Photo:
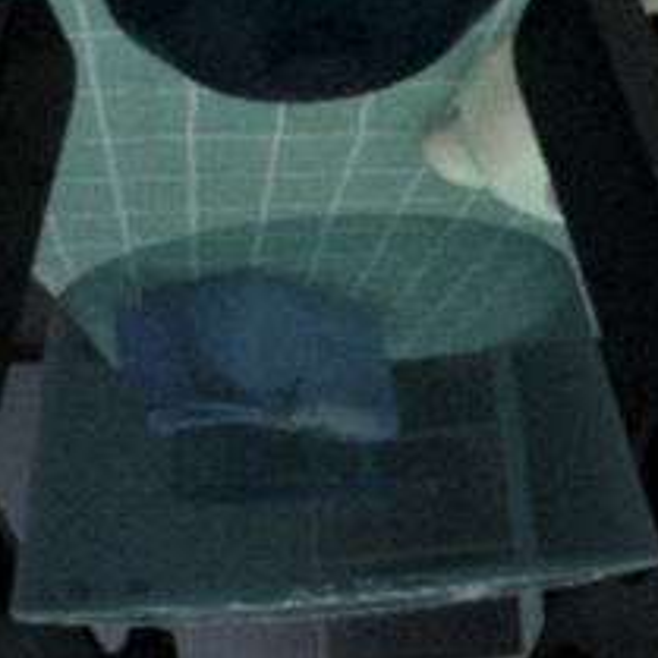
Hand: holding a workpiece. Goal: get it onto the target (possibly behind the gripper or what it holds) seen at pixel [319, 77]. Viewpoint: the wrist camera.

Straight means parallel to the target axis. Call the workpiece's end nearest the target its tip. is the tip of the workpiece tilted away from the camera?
yes
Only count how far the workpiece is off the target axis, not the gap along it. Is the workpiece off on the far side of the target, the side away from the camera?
Yes
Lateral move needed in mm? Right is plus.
2.5 mm
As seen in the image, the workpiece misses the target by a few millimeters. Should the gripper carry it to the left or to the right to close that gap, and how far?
To the right, 2.5 mm
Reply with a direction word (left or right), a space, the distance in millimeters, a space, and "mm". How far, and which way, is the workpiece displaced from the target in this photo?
left 2.5 mm
